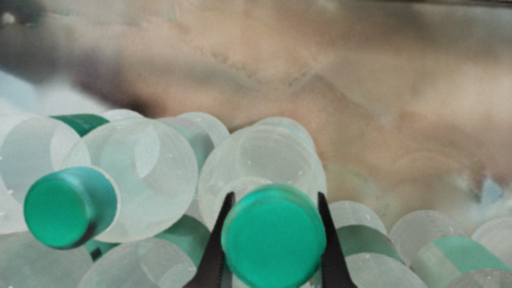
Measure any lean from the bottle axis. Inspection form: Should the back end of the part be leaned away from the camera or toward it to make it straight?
The back end should be leaned 6° away from the camera.

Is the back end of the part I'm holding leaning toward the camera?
Yes.

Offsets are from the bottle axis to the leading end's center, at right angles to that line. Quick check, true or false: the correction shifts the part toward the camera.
False

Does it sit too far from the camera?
No.

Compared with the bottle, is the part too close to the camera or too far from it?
Too close

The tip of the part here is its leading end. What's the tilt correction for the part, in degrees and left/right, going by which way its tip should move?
2° left

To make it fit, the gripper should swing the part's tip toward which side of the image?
Left

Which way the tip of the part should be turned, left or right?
It should be turned to the left.

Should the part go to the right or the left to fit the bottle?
It should go to the left.
